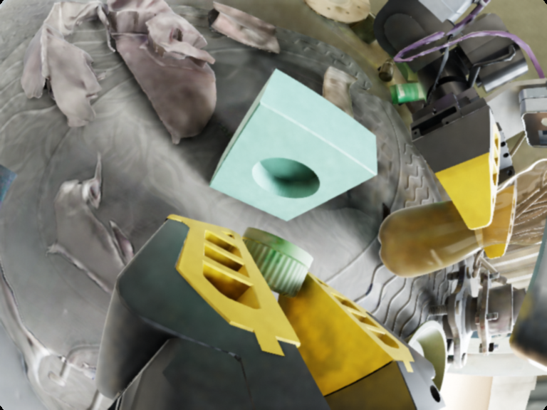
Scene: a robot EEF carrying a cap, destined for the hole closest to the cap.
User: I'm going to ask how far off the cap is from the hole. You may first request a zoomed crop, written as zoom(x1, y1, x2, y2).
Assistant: zoom(210, 130, 410, 330)
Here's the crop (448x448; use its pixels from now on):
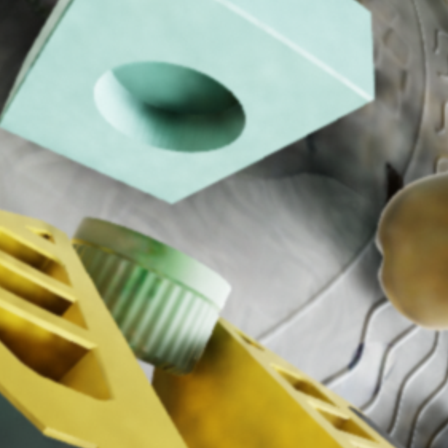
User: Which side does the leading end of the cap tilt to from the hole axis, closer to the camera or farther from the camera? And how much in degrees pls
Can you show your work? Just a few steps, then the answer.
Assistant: Leading end at (154, 256)
10 mm back along its center line: (129, 308)
If it were straight, that would be at (141, 311)
The difference has a component of 1.5 px farther from the camera
At about 1.13 px/mm, that's 1.5 / 1.13 = 1.3 mm
Its rear end leans asin(1.3 / 10) = 7° that way, so its leading end points closer to the camera
Answer: 7° closer
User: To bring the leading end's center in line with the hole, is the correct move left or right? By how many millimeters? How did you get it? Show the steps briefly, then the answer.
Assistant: Leading end at (154, 256), hole at (168, 111)
Gap along the axis ≈ 28.6 mm
Pushed straight in, it lands at (186, 120)
Its miss has a component of 19.2 px right
Scale that way ≈ 5.1 px/mm
Offset = 19.2 / 5.1 = 3.8 mm
Answer: 3.8 mm left
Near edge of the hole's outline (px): (178, 64)
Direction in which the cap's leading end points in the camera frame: [0.43, -0.85, 0.31]
